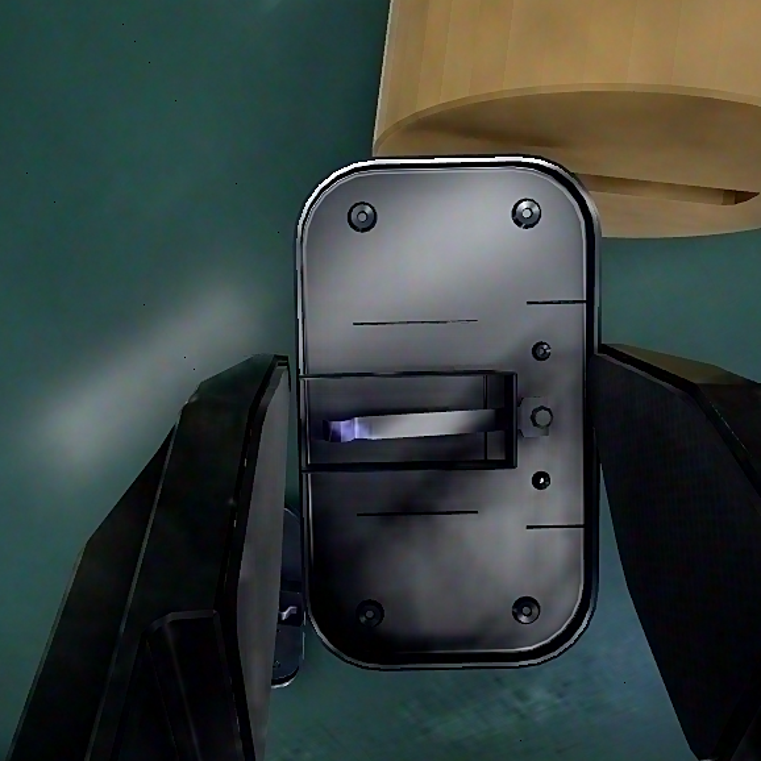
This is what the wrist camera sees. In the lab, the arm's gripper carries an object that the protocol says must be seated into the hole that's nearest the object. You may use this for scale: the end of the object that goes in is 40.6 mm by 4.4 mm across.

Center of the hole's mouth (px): (599, 184)
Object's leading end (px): (444, 158)
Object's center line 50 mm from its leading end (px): (448, 529)
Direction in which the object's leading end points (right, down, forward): [-0.02, -1.00, -0.09]
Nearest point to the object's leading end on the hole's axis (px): (596, 208)
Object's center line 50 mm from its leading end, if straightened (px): (397, 531)
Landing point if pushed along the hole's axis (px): (448, 130)
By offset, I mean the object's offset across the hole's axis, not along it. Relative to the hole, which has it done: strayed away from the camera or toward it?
toward
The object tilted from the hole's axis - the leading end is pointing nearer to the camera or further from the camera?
Nearer
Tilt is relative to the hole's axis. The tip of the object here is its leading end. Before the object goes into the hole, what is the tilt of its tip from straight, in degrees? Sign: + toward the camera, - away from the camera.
+6°
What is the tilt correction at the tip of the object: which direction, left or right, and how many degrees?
Right, 7°
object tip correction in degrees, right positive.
7
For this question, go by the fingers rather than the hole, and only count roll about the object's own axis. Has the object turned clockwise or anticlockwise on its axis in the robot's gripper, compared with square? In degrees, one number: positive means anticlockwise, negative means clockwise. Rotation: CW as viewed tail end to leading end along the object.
-2
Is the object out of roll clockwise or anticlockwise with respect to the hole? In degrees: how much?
Clockwise, 3°
